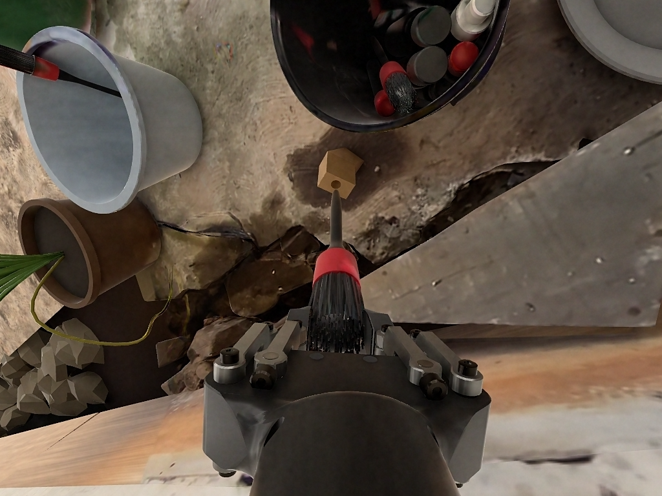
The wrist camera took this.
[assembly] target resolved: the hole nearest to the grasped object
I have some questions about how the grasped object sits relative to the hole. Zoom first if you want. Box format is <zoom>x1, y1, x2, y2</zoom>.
<zoom>300, 150, 400, 250</zoom>
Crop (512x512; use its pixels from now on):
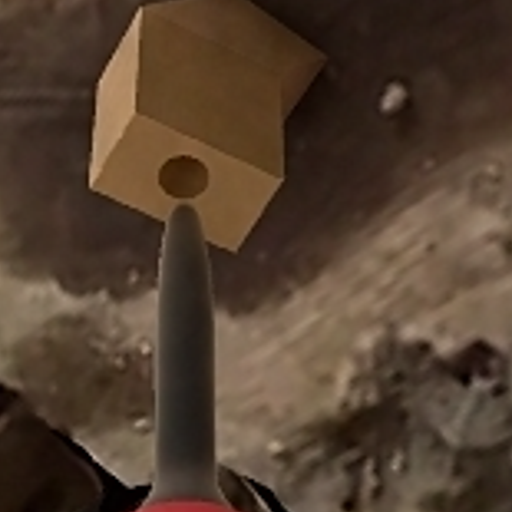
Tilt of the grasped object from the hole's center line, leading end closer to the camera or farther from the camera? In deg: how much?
12° farther
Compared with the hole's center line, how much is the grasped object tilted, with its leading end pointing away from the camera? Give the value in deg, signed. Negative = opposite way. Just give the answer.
12
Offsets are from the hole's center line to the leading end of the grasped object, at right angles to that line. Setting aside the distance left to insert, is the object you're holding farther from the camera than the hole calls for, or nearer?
Nearer
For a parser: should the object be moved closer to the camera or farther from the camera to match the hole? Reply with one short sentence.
It should be moved farther from the camera.
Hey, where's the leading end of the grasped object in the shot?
(184, 211)
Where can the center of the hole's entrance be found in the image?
(183, 177)
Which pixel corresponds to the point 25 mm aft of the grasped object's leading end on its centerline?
(184, 259)
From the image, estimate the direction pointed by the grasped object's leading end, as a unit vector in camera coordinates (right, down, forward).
[0.01, -0.52, 0.86]
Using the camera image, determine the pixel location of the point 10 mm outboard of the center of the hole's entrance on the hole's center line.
(183, 203)
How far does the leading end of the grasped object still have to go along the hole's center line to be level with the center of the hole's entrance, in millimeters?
17.1 mm
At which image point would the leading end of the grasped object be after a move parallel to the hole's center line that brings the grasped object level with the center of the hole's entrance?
(185, 167)
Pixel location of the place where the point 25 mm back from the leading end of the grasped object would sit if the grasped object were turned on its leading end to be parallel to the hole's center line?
(182, 282)
